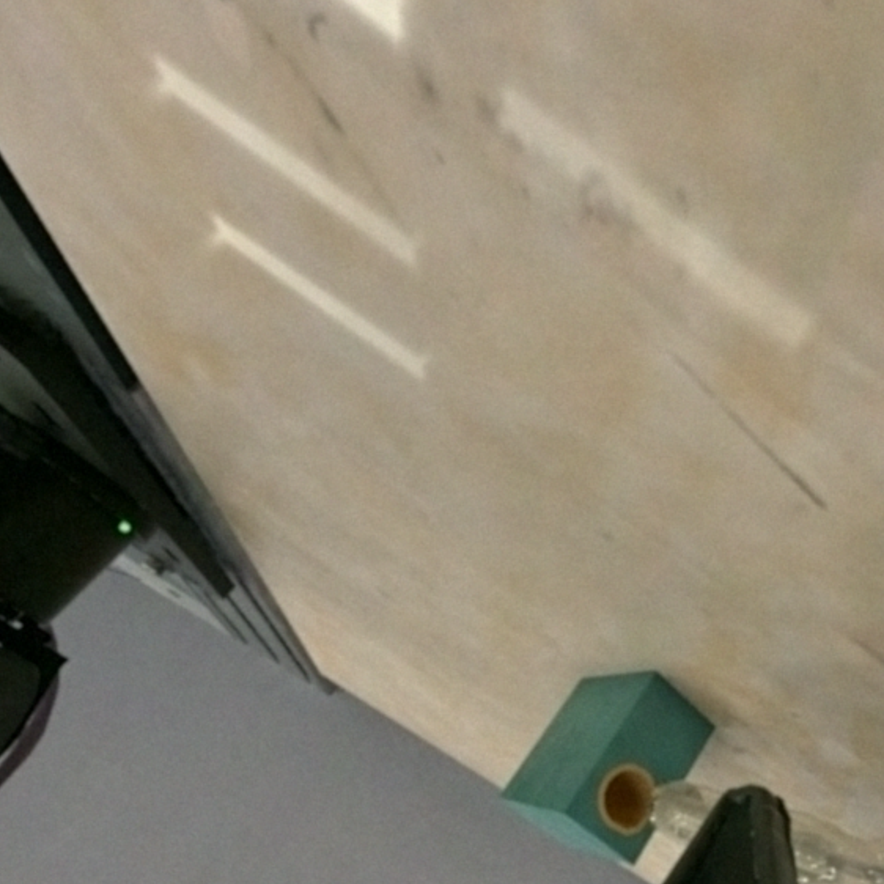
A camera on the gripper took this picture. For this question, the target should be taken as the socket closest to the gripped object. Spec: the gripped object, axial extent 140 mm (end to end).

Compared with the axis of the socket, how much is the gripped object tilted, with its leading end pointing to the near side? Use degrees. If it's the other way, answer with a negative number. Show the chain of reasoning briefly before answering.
Leading end at [667, 806]
50 mm back along its center line: [805, 851]
If it were straight, that would be at [817, 832]
The difference has a component of 8.7 px to the near side
At about 3.84 px/mm, that's 8.7 / 3.84 = 2.3 mm
Its back end leans asin(2.3 / 50) = 3° that way, so its leading end points to the far side
Answer: -3
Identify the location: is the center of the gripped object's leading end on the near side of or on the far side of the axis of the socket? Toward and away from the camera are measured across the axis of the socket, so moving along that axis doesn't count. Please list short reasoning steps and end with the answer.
Leading end at [667, 806], socket at [628, 799]
Gap along the axis ≈ 28.9 mm
Pushed straight in, it lands at [608, 796]
Its miss has a component of 19.8 px to the near side
Scale that way ≈ 3.1 px/mm
Offset = 19.8 / 3.1 = 6.4 mm
Answer: Near side
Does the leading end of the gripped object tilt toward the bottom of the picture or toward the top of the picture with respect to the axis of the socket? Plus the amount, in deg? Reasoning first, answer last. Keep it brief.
Leading end at [667, 806]
50 mm back along its center line: [805, 851]
If it were straight, that would be at [817, 832]
The difference has a component of 20.4 px toward the bottom of the picture
At about 5.5 px/mm, that's 20.4 / 5.5 = 3.7 mm
Its back end leans asin(3.7 / 50) = 4° that way, so its leading end points toward the top of the picture
Answer: Up, 4°
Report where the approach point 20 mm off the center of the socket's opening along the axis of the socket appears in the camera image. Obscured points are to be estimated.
[668, 806]
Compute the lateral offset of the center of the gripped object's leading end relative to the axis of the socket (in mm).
6.4 mm
